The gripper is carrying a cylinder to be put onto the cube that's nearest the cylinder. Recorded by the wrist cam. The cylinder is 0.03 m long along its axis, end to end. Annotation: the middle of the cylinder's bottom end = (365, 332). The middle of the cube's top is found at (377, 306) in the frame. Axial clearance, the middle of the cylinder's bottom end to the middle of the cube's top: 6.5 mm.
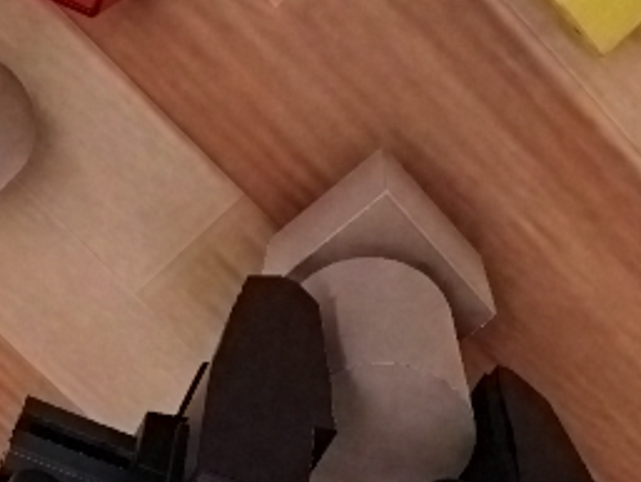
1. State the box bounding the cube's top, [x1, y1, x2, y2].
[254, 188, 499, 414]
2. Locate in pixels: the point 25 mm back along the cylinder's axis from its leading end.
(374, 424)
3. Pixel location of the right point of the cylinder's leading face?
(452, 327)
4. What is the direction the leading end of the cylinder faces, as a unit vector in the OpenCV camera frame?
[0.03, -0.39, 0.92]
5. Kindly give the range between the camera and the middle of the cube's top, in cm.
19.4 cm
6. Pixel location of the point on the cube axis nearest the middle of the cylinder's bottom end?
(378, 322)
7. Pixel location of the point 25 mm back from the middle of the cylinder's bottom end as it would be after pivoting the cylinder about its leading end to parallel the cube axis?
(366, 403)
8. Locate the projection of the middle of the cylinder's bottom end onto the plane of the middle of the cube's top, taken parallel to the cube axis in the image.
(365, 316)
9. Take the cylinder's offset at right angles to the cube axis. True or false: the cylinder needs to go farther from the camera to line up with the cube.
False
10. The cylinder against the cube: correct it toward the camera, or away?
toward the camera
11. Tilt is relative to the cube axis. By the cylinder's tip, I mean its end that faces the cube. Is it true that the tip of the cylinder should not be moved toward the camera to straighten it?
Yes
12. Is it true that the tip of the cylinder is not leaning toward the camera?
No
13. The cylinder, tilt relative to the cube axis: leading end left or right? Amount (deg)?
left, 3 degrees
